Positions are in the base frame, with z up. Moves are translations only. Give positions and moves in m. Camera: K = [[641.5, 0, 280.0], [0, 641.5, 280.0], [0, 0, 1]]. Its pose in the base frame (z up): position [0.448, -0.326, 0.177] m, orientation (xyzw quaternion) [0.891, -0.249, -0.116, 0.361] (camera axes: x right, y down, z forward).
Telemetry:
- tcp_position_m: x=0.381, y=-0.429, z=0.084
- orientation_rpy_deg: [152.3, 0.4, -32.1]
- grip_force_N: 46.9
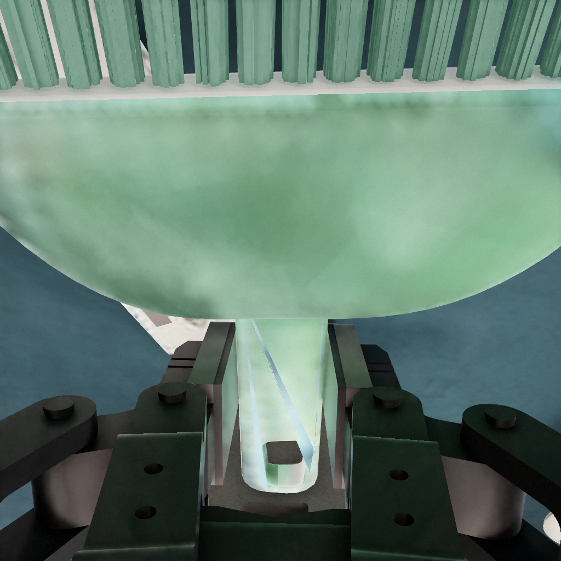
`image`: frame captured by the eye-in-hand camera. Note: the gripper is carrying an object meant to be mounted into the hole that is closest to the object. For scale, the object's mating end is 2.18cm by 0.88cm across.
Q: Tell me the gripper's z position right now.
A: 0.084 m
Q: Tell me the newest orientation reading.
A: [152.3, 0.4, -32.1]
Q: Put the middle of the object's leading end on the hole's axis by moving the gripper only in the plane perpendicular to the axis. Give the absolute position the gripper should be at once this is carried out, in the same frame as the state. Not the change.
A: x=0.378, y=-0.428, z=0.086
